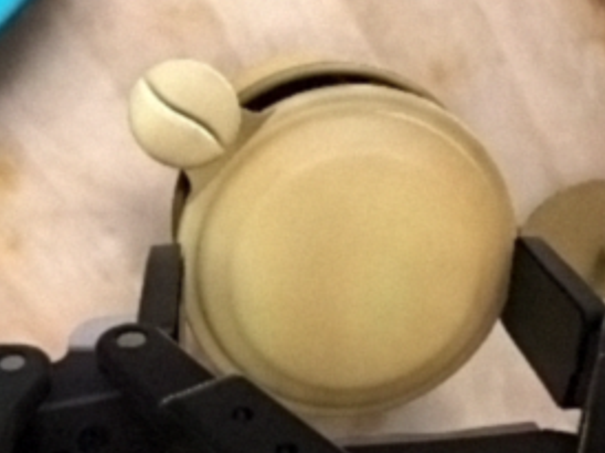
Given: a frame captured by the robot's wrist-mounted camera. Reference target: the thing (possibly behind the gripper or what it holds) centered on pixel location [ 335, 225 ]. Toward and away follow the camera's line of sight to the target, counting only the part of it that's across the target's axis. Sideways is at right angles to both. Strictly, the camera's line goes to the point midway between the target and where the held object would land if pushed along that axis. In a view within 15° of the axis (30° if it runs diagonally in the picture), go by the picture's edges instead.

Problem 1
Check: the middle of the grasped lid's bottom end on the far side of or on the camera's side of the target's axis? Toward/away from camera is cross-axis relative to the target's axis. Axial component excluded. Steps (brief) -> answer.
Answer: Leading end at [351, 261], target at [335, 225]
Gap along the axis ≈ 5.7 mm
Pushed straight on, it lands at [346, 250]
Its miss has a component of 27.1 px away from the camera
Scale that way ≈ 4.14 px/mm
Offset = 27.1 / 4.14 = 6.5 mm
=> far side
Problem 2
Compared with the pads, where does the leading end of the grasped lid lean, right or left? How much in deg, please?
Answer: 0°
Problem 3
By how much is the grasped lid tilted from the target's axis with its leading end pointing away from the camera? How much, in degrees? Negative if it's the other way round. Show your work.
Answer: If it were straight, the grasped lid would be seen about 28° from end-on
It's seen about 23° from end-on
Its back end leans 28 - 23 = 5° towards the camera, so its leading end points away from the camera
=> 5
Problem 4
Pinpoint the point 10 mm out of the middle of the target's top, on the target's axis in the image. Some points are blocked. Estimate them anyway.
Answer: [344, 243]
